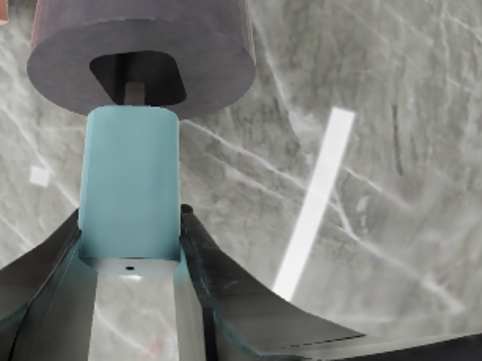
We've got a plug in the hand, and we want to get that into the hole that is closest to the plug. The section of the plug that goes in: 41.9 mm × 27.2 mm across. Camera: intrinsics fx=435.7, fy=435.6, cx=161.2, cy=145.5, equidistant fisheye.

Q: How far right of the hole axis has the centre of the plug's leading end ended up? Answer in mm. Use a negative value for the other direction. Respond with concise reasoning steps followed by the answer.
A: Leading end at [135, 92], hole at [141, 83]
Gap along the axis ≈ 6.5 mm
Pushed straight in, it lands at [136, 75]
Its miss has a component of 5.2 px left
Scale that way ≈ 2.86 px/mm
Offset = 5.2 / 2.86 = 1.8 mm
Answer: -1.8
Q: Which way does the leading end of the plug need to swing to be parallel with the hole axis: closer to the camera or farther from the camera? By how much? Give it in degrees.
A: closer, 5 degrees
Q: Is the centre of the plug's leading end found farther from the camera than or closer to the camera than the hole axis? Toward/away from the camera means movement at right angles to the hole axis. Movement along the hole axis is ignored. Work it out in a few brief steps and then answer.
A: Leading end at [135, 92], hole at [141, 83]
Gap along the axis ≈ 6.5 mm
Pushed straight in, it lands at [136, 75]
Its miss has a component of 7.4 px closer to the camera
Scale that way ≈ 1.28 px/mm
Offset = 7.4 / 1.28 = 5.8 mm
Answer: closer
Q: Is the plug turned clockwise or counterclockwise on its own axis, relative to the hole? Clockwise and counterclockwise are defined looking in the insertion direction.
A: clockwise
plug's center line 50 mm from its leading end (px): [130, 240]
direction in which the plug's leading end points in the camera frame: [0.01, -0.92, 0.39]
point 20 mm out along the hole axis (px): [140, 135]
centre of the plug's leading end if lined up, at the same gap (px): [140, 99]
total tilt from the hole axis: 5 degrees
